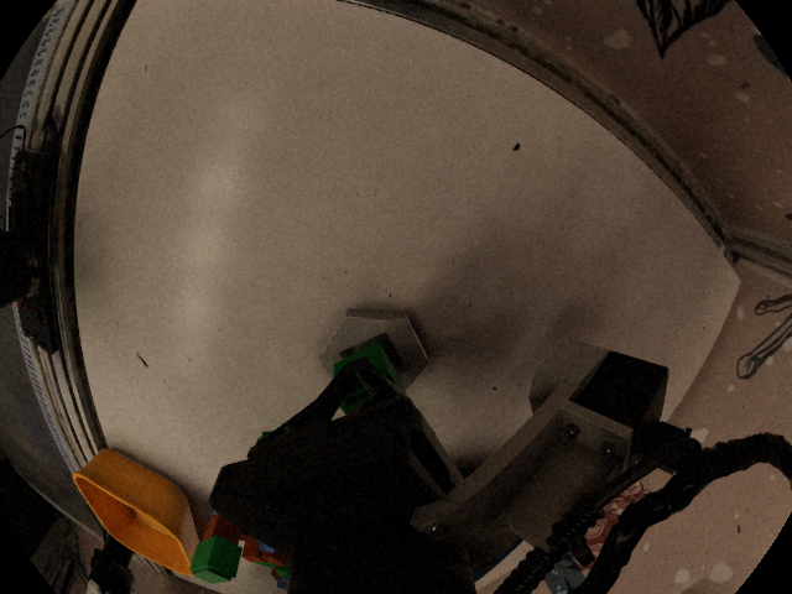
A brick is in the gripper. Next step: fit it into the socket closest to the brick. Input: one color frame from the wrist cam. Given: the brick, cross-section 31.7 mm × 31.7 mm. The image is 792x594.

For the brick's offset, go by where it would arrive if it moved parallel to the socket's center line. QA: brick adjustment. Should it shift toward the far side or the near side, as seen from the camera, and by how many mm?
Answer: Near side, 2 mm
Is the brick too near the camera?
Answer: No
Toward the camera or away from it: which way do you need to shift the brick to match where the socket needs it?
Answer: Toward
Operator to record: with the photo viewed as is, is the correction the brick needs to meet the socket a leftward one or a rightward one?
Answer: Rightward
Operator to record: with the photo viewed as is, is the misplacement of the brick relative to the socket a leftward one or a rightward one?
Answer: Leftward
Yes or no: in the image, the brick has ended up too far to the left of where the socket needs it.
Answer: Yes
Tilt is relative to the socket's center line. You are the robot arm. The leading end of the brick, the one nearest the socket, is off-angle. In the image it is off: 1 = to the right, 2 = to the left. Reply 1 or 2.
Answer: 2
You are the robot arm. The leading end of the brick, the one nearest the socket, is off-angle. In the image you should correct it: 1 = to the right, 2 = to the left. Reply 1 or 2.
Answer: 1
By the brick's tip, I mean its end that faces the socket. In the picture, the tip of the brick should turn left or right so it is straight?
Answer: right
